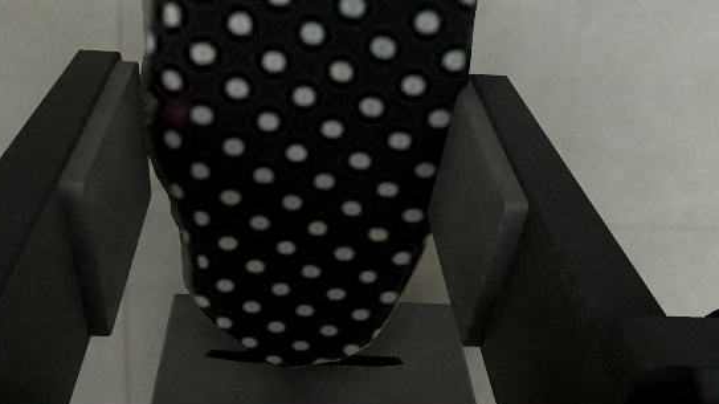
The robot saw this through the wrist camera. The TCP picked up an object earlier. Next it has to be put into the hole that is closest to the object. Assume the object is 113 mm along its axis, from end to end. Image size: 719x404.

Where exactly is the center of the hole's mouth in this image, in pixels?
[305, 358]
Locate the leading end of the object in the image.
[293, 365]
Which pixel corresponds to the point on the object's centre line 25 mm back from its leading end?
[297, 288]
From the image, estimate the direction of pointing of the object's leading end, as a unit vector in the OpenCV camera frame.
[-0.07, 0.77, 0.64]
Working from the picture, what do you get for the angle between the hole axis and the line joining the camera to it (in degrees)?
40
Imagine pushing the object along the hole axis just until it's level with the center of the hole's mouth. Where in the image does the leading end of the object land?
[293, 367]
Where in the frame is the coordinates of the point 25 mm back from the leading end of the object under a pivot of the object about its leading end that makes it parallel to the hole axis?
[299, 289]
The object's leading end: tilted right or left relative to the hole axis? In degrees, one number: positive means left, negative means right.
-1
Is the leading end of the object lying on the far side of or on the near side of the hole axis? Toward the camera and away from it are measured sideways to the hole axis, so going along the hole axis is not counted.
near side
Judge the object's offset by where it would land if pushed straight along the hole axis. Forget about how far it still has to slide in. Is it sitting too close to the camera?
Yes
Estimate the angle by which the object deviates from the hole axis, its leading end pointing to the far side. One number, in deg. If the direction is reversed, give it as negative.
0
